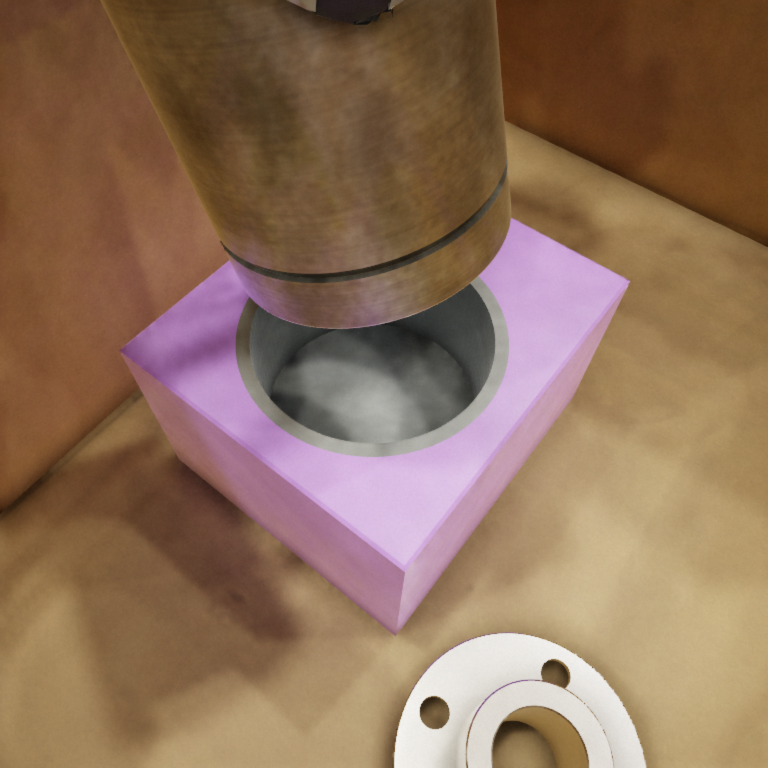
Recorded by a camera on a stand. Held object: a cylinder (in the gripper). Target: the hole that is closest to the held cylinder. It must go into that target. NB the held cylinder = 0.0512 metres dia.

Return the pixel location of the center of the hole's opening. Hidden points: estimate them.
(372, 333)
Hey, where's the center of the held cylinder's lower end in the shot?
(370, 229)
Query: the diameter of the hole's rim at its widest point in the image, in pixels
246 px
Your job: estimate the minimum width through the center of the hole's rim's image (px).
198 px
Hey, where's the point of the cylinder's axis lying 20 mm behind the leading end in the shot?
(343, 130)
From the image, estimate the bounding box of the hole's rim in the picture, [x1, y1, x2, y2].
[249, 244, 494, 442]
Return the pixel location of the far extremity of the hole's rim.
(373, 243)
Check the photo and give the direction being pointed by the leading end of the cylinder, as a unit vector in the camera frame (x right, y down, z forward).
[0.21, 0.62, 0.76]
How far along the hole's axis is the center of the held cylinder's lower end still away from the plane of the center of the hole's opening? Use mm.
29.5 mm
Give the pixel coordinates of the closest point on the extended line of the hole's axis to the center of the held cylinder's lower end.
(373, 237)
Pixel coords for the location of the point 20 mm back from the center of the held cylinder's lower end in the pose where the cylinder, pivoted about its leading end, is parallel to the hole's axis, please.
(370, 137)
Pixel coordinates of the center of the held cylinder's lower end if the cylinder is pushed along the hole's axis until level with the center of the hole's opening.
(370, 325)
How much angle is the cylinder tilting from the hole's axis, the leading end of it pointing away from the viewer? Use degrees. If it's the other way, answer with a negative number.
-7
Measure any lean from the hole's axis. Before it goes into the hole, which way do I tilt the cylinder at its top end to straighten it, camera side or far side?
Camera side
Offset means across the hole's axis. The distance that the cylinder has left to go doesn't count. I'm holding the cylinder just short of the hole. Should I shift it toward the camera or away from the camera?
I should shift it toward the camera.
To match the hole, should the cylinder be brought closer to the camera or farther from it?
Closer
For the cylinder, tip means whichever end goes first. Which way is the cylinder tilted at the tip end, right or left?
Right
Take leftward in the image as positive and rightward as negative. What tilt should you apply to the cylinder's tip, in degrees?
13°
